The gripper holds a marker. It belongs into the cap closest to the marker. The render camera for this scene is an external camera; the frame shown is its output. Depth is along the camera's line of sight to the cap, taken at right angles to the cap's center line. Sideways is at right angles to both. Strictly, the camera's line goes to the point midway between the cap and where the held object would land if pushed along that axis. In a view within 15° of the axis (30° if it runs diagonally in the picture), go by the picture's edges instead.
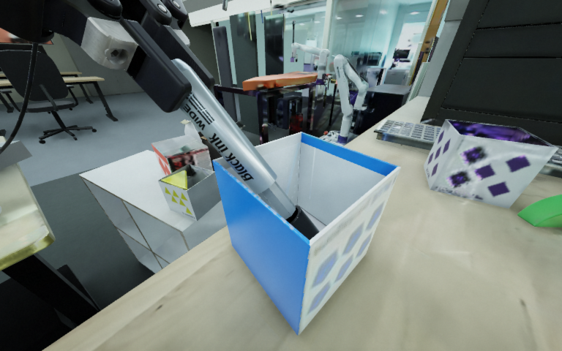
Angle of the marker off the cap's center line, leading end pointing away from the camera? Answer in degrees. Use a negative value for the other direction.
0
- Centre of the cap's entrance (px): (288, 216)
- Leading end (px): (287, 212)
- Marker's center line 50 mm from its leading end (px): (246, 163)
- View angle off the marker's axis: 62°
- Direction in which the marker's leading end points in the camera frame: [0.58, 0.75, 0.31]
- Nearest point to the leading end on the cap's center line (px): (286, 213)
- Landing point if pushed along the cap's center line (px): (289, 214)
